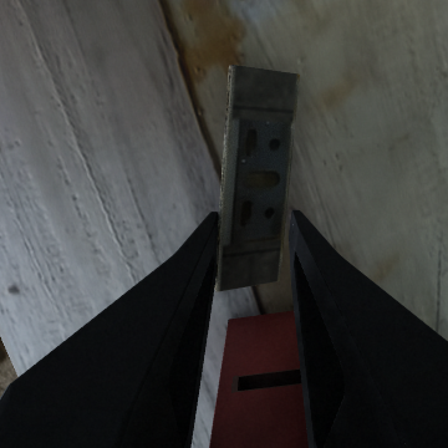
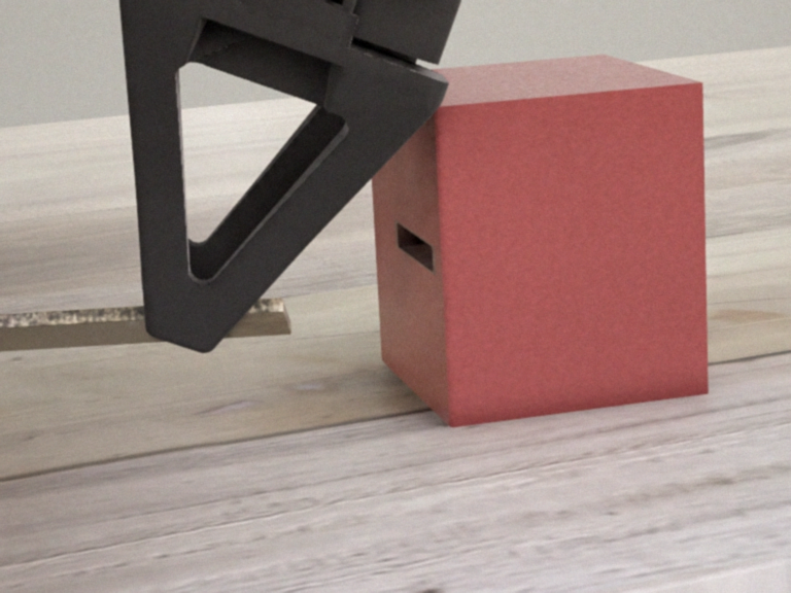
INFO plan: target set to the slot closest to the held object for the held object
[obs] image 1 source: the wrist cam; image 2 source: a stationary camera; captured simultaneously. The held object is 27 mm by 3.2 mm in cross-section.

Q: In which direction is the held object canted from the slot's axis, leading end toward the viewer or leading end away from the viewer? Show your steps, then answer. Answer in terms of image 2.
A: If it were straight, the held object would be seen about 79° from end-on
It's seen about 93° from end-on
Its tail end leans 93 - 79 = 14° away from the viewer, so its leading end points toward the viewer
So: toward
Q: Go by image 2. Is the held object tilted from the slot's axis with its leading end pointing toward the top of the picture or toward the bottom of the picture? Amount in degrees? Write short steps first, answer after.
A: Leading end at (287, 316)
50 mm back along its center line: (59, 329)
If it were straight, that would be at (58, 343)
The difference has a component of 12.2 px toward the top of the picture
At about 4.62 px/mm, that's 12.2 / 4.62 = 2.6 mm
Its tail end leans asin(2.6 / 50) = 3° that way, so its leading end points toward the bottom of the picture
So: down, 3°
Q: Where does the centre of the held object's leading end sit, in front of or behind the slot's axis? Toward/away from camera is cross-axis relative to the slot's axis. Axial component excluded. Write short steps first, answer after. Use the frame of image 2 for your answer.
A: Image 2: leading end at (287, 316), slot at (414, 246)
Image 1: leading end at (248, 284), slot at (277, 378)
Let g be the gap along the axis, d the offset away from image 2's camera, and s the offset downward in image 2
s ≈ 12.2 mm
In image 2 it looks 29.4 mm out along the axis: 0.97 g + 0.25 d = 29.4
In image 1 it looks -4.9 mm across the axis (right is positive): 0.99 d - 0.14 s = -4.9
Solving: g = 31.1 mm, d = -3.2 mm
So: in front
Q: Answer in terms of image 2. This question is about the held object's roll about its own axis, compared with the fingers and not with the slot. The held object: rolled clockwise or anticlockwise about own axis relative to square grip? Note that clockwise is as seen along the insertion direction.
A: anticlockwise
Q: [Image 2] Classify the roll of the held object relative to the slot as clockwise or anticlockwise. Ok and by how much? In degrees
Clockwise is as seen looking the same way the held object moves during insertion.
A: anticlockwise, 25°
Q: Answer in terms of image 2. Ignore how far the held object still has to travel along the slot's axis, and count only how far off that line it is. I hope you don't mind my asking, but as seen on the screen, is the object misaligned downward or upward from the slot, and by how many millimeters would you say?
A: Downward, 12.2 mm
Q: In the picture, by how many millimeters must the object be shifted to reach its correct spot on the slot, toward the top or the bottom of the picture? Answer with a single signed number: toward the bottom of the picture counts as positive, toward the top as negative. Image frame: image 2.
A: -12.2 mm
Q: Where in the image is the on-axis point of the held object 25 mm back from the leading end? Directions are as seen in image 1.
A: (253, 223)
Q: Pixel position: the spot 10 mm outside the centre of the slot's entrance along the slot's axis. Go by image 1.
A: (273, 354)
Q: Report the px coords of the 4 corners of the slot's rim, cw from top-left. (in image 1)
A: (238, 376), (316, 367), (319, 381), (237, 391)
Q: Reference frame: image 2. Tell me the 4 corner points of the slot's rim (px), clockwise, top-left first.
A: (396, 222), (431, 246), (433, 272), (398, 246)
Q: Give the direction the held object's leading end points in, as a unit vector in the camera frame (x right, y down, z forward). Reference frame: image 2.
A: [1.00, -0.06, 0.00]
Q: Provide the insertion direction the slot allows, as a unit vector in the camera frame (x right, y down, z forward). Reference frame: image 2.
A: [0.96, -0.11, 0.24]
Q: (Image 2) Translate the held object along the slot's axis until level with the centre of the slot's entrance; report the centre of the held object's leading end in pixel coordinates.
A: (424, 300)
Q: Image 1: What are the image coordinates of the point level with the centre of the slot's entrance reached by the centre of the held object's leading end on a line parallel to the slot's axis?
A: (261, 356)
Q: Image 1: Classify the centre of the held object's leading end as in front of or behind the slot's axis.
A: behind
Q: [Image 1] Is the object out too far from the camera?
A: Yes
